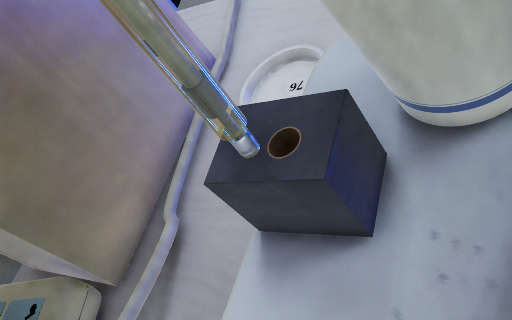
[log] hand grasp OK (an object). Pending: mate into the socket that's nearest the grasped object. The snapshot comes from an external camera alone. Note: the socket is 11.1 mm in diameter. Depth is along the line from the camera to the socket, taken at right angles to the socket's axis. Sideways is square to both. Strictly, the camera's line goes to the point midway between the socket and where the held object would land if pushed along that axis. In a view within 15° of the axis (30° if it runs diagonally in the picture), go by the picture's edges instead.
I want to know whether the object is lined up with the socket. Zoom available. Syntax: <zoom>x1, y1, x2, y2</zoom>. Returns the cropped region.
<zoom>160, 90, 350, 280</zoom>
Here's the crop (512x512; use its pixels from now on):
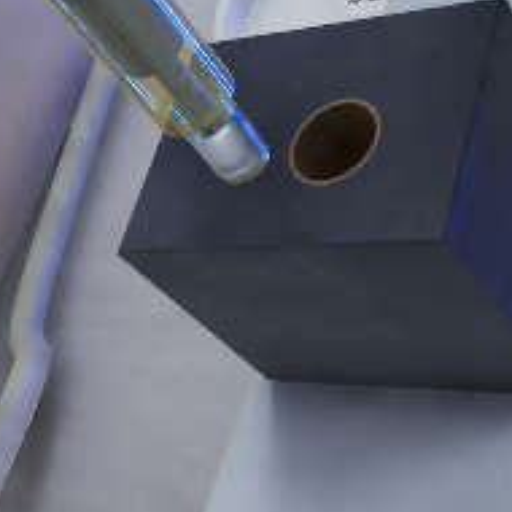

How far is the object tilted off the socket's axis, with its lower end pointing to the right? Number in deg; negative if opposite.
-3

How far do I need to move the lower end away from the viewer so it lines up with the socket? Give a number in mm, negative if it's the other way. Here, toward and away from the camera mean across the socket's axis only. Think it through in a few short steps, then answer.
Lower end at (245, 162), socket at (333, 141)
Gap along the axis ≈ 8.5 mm
Pushed straight in, it lands at (283, 202)
Its miss has a component of 11.3 px toward the viewer
Scale that way ≈ 5.83 px/mm
Offset = 11.3 / 5.83 = 1.9 mm
Final answer: 1.9

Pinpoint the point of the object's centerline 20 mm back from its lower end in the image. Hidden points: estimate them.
(149, 45)

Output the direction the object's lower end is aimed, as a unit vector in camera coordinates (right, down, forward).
[0.48, 0.57, 0.67]
